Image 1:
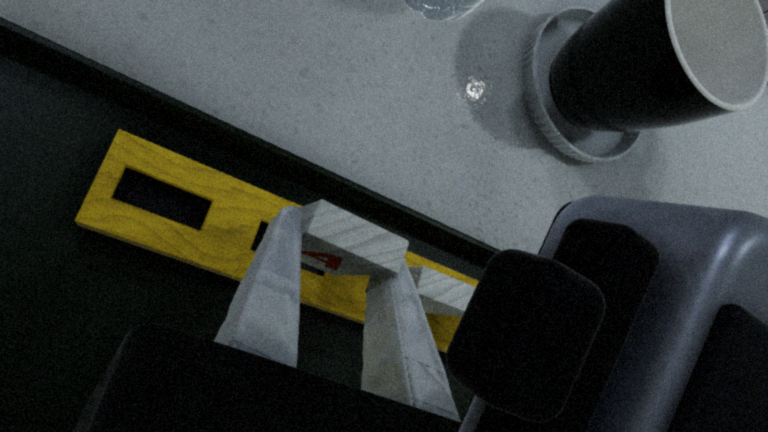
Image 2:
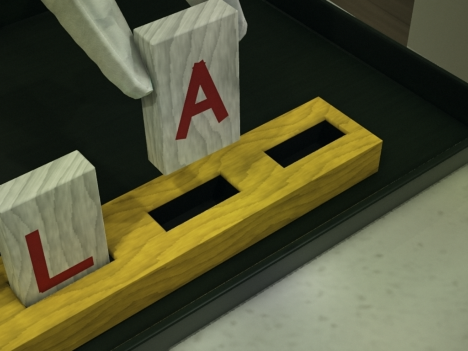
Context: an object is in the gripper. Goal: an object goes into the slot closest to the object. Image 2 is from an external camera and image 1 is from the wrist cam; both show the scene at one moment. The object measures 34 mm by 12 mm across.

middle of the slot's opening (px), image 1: [293, 249]
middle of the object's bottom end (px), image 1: [303, 247]
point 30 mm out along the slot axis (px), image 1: [316, 244]
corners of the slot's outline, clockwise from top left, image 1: [261, 219], [334, 248], [324, 277], [249, 249]
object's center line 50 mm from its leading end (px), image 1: [353, 238]
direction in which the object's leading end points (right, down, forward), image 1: [-0.46, 0.11, 0.88]
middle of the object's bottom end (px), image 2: [195, 150]
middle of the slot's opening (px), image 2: [194, 200]
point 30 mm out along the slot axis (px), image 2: [191, 140]
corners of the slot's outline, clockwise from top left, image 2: [145, 210], [220, 171], [242, 190], [166, 231]
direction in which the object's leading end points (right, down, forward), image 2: [0.02, 0.74, 0.67]
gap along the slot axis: 23 mm
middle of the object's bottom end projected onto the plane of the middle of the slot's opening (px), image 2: [197, 195]
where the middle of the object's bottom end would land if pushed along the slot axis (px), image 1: [287, 250]

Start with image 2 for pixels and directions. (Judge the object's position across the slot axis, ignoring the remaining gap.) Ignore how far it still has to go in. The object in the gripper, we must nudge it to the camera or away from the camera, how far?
To the camera, 3 mm.

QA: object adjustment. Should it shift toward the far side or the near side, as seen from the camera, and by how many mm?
Near side, 3 mm

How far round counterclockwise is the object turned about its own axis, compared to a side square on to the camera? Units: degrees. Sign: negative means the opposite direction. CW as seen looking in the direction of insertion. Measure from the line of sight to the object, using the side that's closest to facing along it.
32

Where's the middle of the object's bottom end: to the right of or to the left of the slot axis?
right

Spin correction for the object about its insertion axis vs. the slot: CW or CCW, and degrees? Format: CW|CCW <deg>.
CCW 2

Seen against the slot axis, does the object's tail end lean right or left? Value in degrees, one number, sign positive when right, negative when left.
-1

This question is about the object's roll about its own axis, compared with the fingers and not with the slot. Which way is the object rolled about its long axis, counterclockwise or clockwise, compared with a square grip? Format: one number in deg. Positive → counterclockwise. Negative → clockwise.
0
